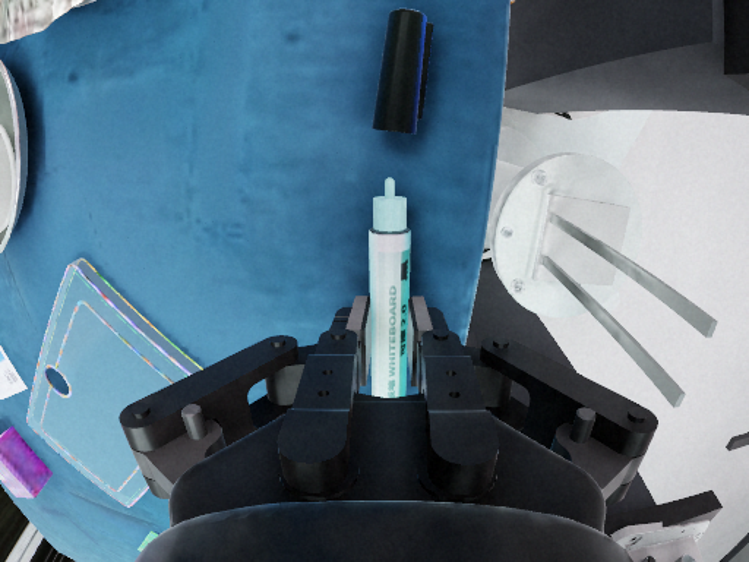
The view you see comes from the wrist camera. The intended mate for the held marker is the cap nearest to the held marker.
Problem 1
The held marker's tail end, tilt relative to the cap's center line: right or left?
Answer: Right

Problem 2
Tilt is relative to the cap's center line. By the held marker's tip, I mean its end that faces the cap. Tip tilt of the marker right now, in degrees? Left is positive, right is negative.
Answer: +7°

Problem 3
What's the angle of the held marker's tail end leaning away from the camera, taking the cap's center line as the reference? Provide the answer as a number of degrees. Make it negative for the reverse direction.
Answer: -1

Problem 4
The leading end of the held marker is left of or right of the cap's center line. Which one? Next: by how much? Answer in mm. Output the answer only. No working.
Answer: 0.5 mm right

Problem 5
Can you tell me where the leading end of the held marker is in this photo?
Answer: (389, 177)

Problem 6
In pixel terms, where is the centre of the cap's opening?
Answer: (393, 131)

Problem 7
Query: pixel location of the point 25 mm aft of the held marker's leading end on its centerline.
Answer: (389, 242)

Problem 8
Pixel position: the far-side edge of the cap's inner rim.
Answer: (393, 131)

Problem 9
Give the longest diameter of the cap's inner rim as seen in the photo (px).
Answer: 38

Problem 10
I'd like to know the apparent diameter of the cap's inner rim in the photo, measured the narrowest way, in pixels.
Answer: 0

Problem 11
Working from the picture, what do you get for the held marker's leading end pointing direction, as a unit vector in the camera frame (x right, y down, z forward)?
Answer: [-0.01, -0.93, -0.36]

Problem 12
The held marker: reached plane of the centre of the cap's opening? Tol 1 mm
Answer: No

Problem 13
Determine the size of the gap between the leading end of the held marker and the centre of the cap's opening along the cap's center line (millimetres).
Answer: 17.2

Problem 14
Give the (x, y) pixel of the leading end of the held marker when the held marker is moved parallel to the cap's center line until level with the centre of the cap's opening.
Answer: (395, 131)

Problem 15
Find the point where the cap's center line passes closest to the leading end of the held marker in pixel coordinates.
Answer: (388, 176)
